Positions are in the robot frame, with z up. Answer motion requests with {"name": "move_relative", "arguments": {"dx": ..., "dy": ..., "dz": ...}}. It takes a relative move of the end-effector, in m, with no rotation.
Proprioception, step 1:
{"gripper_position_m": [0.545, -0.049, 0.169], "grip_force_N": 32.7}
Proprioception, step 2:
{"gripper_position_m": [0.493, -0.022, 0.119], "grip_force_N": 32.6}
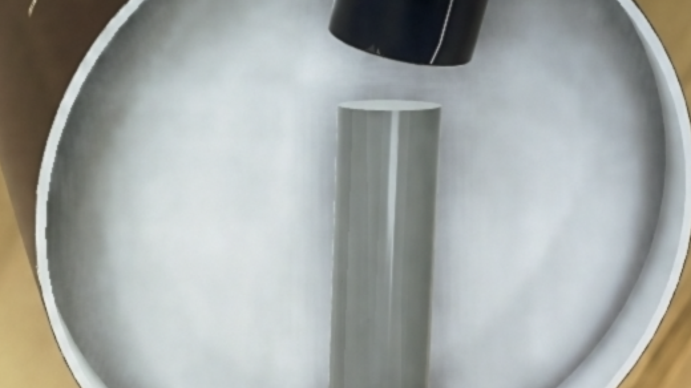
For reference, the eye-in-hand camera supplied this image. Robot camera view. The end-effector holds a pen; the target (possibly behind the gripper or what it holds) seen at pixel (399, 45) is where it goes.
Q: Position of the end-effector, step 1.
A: [0.545, -0.049, 0.169]
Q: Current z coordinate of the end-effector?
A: 0.119 m
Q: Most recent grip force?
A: 32.6 N
